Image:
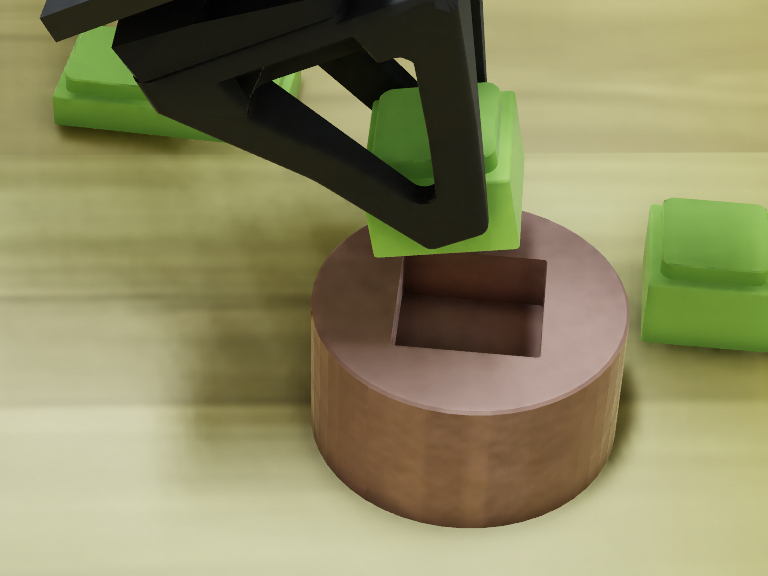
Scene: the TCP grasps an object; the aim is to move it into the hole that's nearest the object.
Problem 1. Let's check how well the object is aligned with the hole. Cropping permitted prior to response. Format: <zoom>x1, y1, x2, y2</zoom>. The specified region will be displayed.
<zoom>280, 20, 660, 400</zoom>
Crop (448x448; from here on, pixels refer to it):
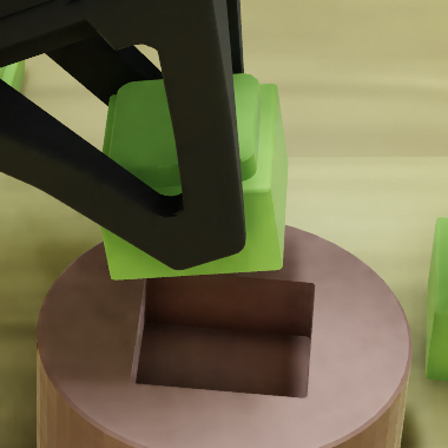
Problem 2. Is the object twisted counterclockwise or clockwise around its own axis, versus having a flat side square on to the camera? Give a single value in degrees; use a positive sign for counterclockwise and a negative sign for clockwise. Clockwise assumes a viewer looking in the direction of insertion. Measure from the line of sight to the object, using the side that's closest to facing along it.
-9.6
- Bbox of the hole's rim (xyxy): [129, 268, 315, 398]
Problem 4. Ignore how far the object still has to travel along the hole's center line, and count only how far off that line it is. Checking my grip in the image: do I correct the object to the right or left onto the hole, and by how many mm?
Right, 5.7 mm
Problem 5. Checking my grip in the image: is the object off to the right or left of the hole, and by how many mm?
Left, 5.7 mm
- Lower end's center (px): [201, 220]
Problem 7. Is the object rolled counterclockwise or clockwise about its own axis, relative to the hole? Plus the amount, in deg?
1.1° counterclockwise
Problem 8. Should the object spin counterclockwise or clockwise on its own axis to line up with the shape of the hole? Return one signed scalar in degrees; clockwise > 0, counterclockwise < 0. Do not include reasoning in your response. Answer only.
1.1
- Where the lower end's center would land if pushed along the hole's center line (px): [195, 328]
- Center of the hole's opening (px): [224, 331]
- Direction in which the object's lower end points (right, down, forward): [0.15, 0.74, 0.65]
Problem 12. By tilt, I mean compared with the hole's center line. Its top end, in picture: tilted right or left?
left
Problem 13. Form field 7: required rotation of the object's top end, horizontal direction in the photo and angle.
Right, 10.1°
